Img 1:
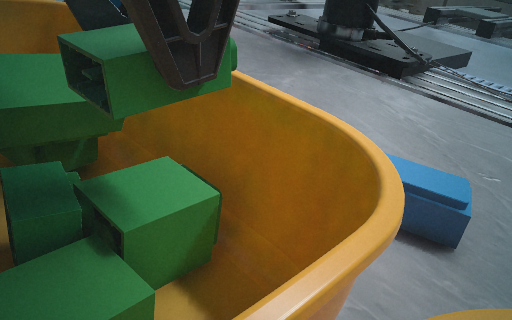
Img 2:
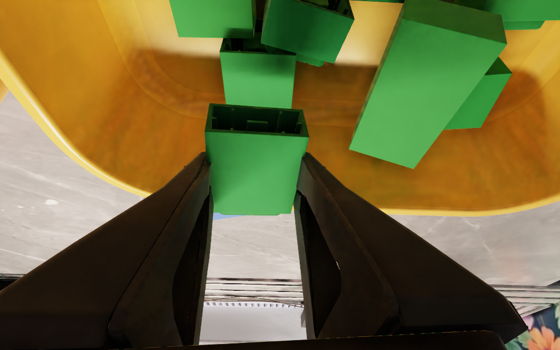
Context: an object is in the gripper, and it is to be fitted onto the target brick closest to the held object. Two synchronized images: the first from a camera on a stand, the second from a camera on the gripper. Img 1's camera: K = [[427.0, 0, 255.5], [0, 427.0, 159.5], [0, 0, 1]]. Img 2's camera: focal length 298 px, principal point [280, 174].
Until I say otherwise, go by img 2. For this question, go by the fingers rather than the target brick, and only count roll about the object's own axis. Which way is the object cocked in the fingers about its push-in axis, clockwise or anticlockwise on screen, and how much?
clockwise, 2.1°
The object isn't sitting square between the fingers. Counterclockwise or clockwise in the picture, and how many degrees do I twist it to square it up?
Counterclockwise, 2.1°
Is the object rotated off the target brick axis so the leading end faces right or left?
Left
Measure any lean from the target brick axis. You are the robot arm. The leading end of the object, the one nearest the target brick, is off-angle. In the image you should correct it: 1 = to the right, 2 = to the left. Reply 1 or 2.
1
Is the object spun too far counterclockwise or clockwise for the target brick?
Clockwise
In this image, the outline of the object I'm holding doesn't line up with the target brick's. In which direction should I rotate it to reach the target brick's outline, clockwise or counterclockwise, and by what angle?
Counterclockwise, 5.2°.
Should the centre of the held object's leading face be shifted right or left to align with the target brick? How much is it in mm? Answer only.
0 mm
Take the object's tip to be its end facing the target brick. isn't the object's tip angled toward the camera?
no
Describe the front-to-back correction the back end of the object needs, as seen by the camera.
Leaning away from the camera
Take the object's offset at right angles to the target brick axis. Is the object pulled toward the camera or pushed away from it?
pulled
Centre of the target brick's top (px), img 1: [148, 188]
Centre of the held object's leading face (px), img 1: [150, 87]
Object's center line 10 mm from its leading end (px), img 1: [146, 54]
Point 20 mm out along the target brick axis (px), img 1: [150, 136]
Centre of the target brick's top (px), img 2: [258, 92]
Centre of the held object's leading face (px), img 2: [253, 149]
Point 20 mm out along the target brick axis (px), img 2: [255, 121]
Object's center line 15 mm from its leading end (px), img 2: [254, 177]
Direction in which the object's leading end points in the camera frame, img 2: [-0.08, -0.70, 0.71]
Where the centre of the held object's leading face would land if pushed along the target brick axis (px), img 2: [258, 91]
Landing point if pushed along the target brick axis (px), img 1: [146, 188]
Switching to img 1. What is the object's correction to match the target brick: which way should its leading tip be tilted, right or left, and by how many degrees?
Left, 8.8 degrees
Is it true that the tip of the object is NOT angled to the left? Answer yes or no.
yes
